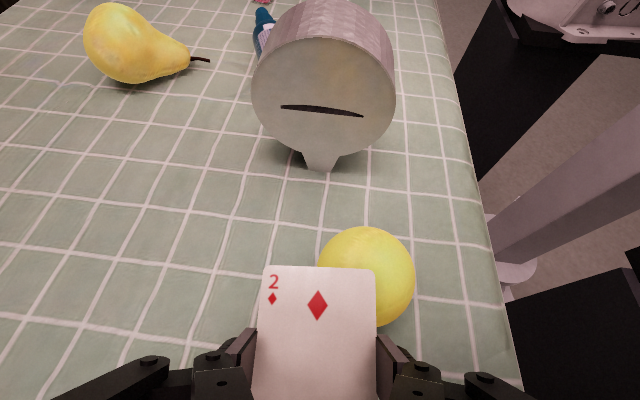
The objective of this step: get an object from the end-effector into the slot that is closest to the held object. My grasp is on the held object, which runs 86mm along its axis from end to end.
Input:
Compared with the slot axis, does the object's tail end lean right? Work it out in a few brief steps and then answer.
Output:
Leading end at [319, 267]
50 mm back along its center line: [314, 382]
If it were straight, that would be at [305, 385]
The difference has a component of 10.0 px right
At about 2.34 px/mm, that's 10.0 / 2.34 = 4.3 mm
Its tail end leans asin(4.3 / 50) = 5° that way, so its leading end points left
Answer: yes

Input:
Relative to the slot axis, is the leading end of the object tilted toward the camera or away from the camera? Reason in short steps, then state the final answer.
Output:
If it were straight, the object would be seen about 72° from end-on
It's seen about 84° from end-on
Its tail end leans 84 - 72 = 12° away from the camera, so its leading end points toward the camera
Answer: toward

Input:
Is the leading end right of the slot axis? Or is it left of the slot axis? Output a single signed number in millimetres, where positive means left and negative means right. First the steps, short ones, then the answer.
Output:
Leading end at [319, 267], slot at [321, 109]
Gap along the axis ≈ 114.5 mm
Pushed straight in, it lands at [336, 113]
Its miss has a component of 15.2 px right
Scale that way ≈ 1.38 px/mm
Offset = 15.2 / 1.38 = 11.0 mm
Answer: -11.0

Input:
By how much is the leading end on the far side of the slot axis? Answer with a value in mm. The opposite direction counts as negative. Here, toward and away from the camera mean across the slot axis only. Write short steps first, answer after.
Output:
Leading end at [319, 267], slot at [321, 109]
Gap along the axis ≈ 114.5 mm
Pushed straight in, it lands at [336, 113]
Its miss has a component of 1.4 px away from the camera
Scale that way ≈ 1.11 px/mm
Offset = 1.4 / 1.11 = 1.3 mm
Answer: 1.3
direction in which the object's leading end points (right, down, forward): [0.04, -0.94, 0.34]
